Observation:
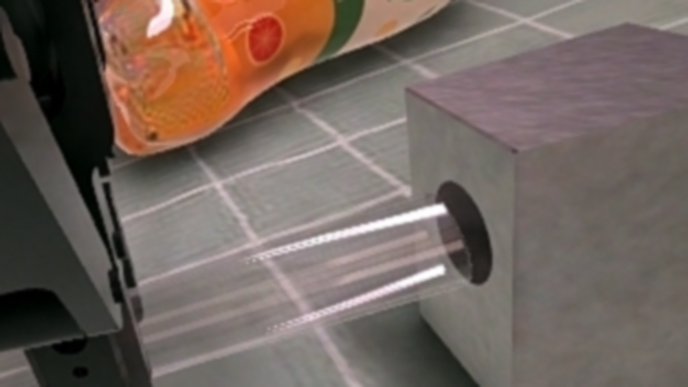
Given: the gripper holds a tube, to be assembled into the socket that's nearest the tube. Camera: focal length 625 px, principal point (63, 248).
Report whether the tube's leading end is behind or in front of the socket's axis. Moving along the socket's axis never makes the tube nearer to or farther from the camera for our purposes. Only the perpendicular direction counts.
behind
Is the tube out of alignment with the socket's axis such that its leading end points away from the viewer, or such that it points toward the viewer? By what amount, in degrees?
5° toward
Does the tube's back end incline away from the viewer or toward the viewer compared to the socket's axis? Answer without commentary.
away
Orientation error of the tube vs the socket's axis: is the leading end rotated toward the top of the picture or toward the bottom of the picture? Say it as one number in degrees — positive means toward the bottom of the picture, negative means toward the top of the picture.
-4
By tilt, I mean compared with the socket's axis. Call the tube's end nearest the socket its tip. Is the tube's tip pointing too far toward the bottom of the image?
No
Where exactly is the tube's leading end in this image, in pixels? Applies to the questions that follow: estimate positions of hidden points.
(446, 237)
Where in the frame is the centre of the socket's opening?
(461, 232)
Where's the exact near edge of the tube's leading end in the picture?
(462, 234)
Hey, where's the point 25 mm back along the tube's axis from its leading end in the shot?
(318, 277)
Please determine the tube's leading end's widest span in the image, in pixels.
102
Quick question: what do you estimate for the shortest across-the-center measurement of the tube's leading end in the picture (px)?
32
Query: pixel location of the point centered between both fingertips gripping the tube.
(97, 340)
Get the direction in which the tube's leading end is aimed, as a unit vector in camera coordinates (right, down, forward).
[0.91, -0.32, -0.25]
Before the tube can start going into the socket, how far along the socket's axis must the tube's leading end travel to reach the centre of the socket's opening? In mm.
2.0 mm
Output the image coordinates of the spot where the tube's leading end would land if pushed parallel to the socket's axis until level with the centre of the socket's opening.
(456, 235)
